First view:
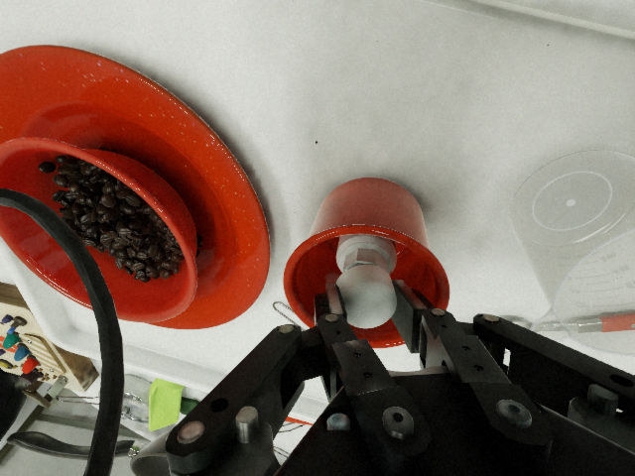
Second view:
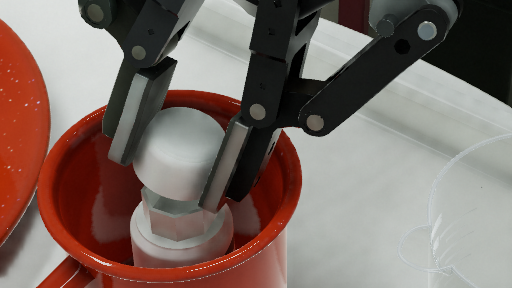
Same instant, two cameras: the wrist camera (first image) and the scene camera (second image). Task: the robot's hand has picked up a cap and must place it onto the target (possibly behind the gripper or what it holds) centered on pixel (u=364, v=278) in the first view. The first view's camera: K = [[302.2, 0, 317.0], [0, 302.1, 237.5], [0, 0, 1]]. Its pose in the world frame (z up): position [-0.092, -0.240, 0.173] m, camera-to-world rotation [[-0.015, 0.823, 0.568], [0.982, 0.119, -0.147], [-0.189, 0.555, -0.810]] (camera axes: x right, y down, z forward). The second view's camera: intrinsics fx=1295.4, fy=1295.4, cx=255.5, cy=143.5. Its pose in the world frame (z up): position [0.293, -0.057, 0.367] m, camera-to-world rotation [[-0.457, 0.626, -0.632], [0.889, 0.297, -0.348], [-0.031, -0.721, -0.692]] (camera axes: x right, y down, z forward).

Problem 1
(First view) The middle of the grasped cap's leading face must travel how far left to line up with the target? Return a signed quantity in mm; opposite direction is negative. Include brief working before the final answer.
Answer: Leading end at (363, 289), target at (364, 278)
Gap along the axis ≈ 10.8 mm
Pushed straight on, it lands at (364, 276)
Its miss has a component of 0.2 px left
Scale that way ≈ 1.75 px/mm
Offset = 0.2 / 1.75 = 0.1 mm
Answer: -0.1
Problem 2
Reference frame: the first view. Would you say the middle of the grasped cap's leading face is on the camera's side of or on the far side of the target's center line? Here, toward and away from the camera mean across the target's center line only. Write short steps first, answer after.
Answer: The first view: leading end at (363, 289), target at (364, 278)
The second view: leading end at (178, 166), target at (178, 191)
Let g be the gap along the axis, d the offset away from the first view's camera, and s the offset to the right in the first view
s ≈ -0.1 mm
In the first view it looks 5.9 mm out along the axis: 0.66 g + 0.75 d = 5.9
In the second view it looks 8.5 mm out along the axis: 0.7 g - 0.61 d - 0.38 s = 8.5
Solving: g = 10.7 mm, d = -1.6 mm
Answer: Camera's side
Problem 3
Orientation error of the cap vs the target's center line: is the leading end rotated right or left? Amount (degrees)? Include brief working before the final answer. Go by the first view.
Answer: Leading end at (363, 289)
10 mm back along its center line: (366, 300)
If it were straight, that would be at (361, 302)
The difference has a component of 4.8 px right
At about 1.95 px/mm, that's 4.8 / 1.95 = 2.5 mm
Its tail end leans asin(2.5 / 10) = 14° that way, so its leading end points left
Answer: 14 degrees left
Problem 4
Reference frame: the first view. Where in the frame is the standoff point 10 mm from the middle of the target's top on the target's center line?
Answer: (363, 290)
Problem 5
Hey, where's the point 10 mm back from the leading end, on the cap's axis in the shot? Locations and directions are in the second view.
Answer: (183, 146)
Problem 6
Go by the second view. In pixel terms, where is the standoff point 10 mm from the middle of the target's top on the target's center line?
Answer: (176, 171)
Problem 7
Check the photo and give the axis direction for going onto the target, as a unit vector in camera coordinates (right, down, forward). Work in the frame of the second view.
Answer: [0.03, 0.72, 0.69]
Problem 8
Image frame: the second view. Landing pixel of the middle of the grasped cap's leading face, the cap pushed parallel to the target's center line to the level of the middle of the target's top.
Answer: (180, 188)
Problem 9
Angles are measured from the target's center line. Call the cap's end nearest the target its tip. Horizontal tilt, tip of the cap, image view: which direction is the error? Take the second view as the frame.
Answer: Left
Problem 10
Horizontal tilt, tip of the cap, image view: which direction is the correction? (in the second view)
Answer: Right
